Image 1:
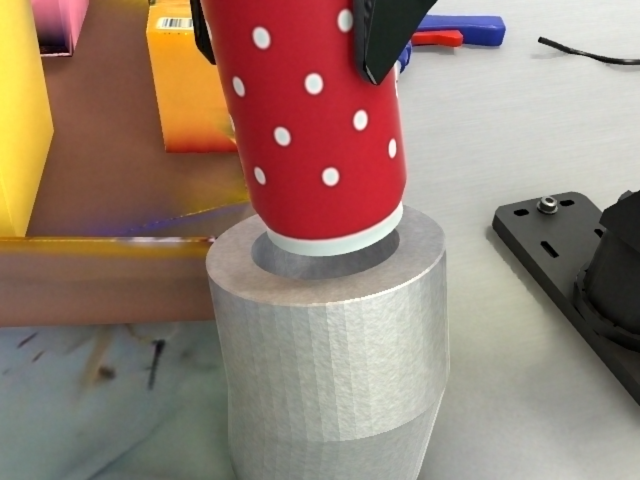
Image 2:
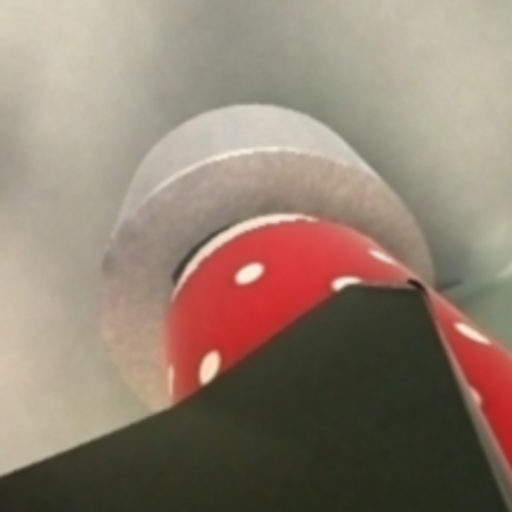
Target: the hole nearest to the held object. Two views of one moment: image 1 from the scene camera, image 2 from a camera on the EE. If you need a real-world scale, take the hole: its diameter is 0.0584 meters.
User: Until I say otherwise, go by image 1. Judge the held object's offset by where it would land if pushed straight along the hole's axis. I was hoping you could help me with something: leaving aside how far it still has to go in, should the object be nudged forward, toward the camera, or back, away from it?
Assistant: back
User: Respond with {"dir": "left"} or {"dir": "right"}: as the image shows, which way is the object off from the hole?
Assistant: {"dir": "right"}
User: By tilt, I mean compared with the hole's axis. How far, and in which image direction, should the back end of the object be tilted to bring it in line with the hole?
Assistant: 4° to the right
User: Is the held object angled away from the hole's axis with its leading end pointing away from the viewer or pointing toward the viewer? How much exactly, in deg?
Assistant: Away, 7°
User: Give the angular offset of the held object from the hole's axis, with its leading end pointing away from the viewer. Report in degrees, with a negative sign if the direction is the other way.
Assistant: 7
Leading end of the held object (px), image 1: (334, 216)
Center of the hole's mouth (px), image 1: (324, 243)
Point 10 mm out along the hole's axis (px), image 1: (322, 220)
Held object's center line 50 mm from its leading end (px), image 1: (311, 91)
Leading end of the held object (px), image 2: (276, 316)
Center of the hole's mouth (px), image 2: (271, 317)
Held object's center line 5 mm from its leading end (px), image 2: (282, 325)
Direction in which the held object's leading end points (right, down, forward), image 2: [-0.38, -0.23, 0.90]
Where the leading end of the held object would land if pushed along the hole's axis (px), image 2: (269, 289)
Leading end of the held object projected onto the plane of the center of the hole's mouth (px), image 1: (337, 250)
